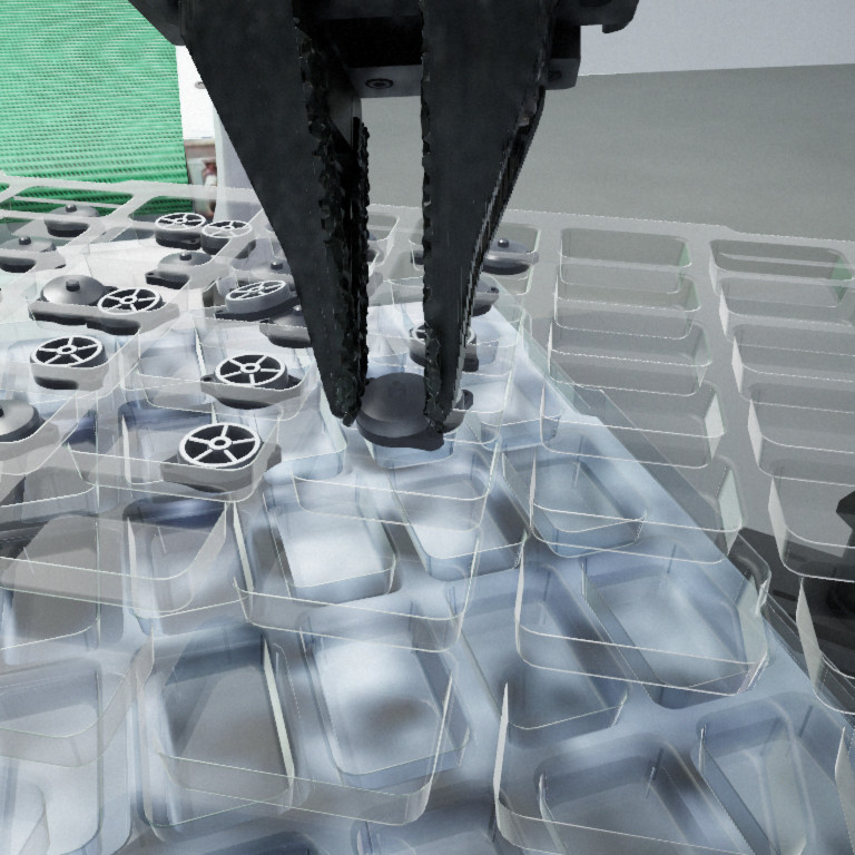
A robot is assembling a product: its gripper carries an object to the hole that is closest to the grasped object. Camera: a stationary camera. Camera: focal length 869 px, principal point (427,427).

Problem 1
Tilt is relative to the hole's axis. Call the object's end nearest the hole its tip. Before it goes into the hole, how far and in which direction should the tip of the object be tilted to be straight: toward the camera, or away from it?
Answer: 8° toward the camera
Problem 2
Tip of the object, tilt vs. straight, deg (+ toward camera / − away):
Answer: -8°
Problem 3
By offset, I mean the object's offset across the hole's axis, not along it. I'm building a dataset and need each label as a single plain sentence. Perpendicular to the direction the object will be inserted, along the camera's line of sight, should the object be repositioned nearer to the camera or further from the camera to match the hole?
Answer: It should be repositioned nearer to the camera.
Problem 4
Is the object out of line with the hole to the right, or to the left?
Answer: right
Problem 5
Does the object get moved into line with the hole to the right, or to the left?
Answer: left
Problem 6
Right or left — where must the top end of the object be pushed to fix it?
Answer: It must be pushed to the right.
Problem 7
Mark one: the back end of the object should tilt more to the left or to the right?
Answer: right
